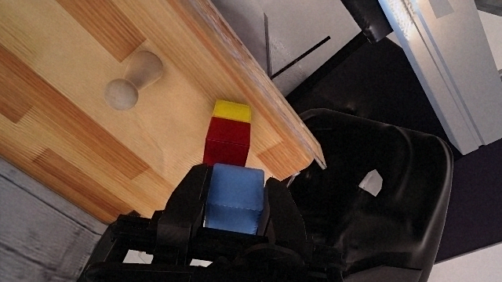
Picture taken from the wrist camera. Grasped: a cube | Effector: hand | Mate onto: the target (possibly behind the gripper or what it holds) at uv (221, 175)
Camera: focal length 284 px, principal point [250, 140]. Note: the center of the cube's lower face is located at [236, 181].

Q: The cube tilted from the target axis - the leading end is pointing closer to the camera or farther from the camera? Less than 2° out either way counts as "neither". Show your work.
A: Leading end at [236, 181]
20 mm back along its center line: [233, 208]
If it were straight, that would be at [234, 205]
The difference has a component of 3.3 px farther from the camera
At about 1.22 px/mm, that's 3.3 / 1.22 = 2.7 mm
Its rear end leans asin(2.7 / 20) = 8° that way, so its leading end points closer to the camera
Answer: Closer
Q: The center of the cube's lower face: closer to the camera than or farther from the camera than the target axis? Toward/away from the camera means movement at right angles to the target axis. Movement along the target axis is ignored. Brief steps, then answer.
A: Leading end at [236, 181], target at [221, 175]
Gap along the axis ≈ 22.0 mm
Pushed straight on, it lands at [238, 159]
Its miss has a component of 18.1 px closer to the camera
Scale that way ≈ 1.1 px/mm
Offset = 18.1 / 1.1 = 16.5 mm
Answer: Closer
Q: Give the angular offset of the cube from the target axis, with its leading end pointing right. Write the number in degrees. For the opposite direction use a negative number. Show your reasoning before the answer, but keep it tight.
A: Leading end at [236, 181]
20 mm back along its center line: [233, 208]
If it were straight, that would be at [234, 205]
The difference has a component of 0.5 px left
At about 1.77 px/mm, that's 0.5 / 1.77 = 0.3 mm
Its rear end leans asin(0.3 / 20) = 1° that way, so its leading end points right
Answer: 1
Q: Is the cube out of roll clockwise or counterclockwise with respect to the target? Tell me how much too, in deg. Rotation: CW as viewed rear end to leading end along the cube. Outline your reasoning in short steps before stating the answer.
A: Across its leading end, its midline runs from [212, 178] to [260, 184]
Matched to the target, that would run from [213, 177] to [260, 185]
So it's rolled about 2° counterclockwise
Answer: Counterclockwise, 2°
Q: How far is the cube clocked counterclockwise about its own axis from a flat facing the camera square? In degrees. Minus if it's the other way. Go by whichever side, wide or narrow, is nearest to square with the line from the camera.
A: -2
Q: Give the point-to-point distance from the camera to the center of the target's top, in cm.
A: 20.6 cm
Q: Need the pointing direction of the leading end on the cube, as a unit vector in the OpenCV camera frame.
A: [0.05, -0.67, 0.74]
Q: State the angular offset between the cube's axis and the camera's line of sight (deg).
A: 50°
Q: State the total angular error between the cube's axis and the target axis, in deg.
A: 8°
